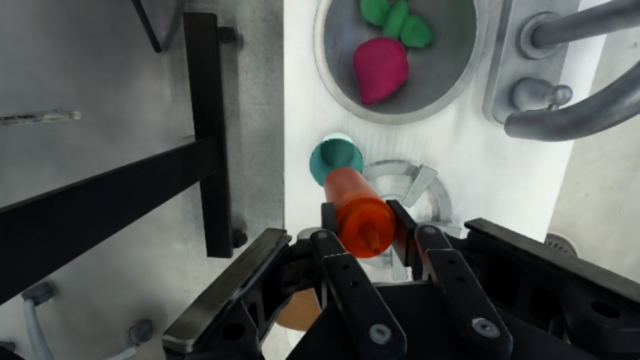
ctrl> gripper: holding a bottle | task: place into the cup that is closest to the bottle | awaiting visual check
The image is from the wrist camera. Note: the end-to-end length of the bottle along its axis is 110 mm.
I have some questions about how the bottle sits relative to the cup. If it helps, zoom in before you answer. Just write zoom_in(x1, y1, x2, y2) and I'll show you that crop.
zoom_in(230, 40, 460, 270)
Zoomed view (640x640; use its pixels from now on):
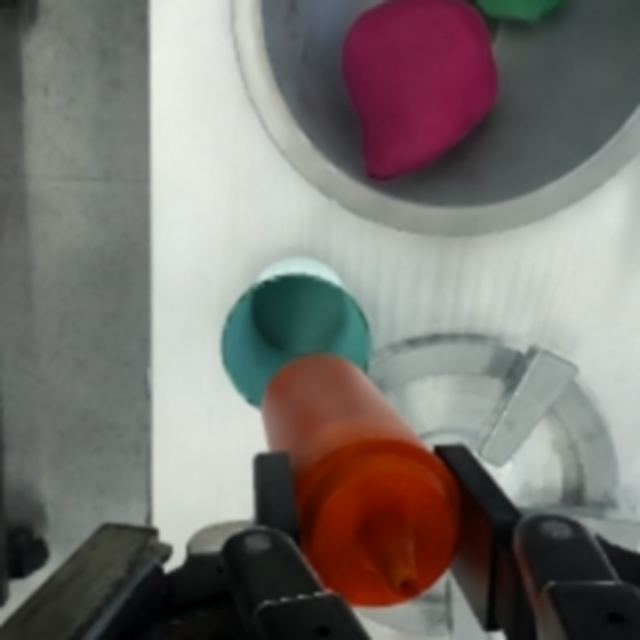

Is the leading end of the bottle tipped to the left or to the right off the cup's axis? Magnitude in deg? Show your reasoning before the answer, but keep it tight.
Leading end at (318, 408)
50 mm back along its center line: (346, 466)
If it were straight, that would be at (320, 476)
The difference has a component of 25.4 px to the right
At about 4.3 px/mm, that's 25.4 / 4.3 = 5.9 mm
Its tail end leans asin(5.9 / 50) = 7° that way, so its leading end points to the left
Answer: 7° left

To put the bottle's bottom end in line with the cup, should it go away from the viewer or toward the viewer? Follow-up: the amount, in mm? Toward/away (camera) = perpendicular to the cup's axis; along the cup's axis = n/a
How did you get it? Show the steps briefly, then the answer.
Leading end at (318, 408), cup at (295, 348)
Gap along the axis ≈ 18.9 mm
Pushed straight in, it lands at (317, 389)
Its miss has a component of 40.9 px away from the viewer
Scale that way ≈ 3.06 px/mm
Offset = 40.9 / 3.06 = 13.4 mm
Answer: 13.4 mm toward

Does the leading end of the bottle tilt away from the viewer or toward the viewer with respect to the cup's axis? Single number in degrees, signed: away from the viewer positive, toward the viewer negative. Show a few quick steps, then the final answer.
Leading end at (318, 408)
50 mm back along its center line: (346, 466)
If it were straight, that would be at (320, 476)
The difference has a component of 10.2 px toward the viewer
At about 3.96 px/mm, that's 10.2 / 3.96 = 2.6 mm
Its tail end leans asin(2.6 / 50) = 3° that way, so its leading end points away from the viewer
Answer: 3
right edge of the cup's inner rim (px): (368, 349)
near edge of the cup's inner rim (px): (296, 277)
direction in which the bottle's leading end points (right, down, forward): [-0.05, -0.24, 0.97]
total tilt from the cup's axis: 7°
